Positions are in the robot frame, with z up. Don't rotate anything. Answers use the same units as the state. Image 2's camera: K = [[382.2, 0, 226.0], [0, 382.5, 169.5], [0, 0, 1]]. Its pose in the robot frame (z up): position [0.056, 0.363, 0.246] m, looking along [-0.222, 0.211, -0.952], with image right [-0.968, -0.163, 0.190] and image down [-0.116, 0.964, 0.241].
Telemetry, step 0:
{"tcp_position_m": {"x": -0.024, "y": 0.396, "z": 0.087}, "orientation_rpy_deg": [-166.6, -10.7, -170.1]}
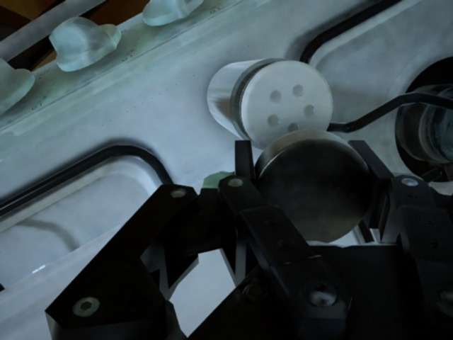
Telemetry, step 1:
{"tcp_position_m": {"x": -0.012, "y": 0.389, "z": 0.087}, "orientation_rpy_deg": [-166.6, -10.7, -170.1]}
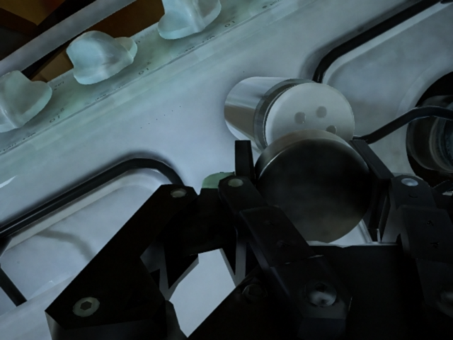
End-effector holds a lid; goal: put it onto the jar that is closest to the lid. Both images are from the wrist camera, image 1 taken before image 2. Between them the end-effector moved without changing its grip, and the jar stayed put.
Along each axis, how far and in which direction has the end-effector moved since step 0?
{"x": 0.012, "y": -0.007, "z": 0.000}
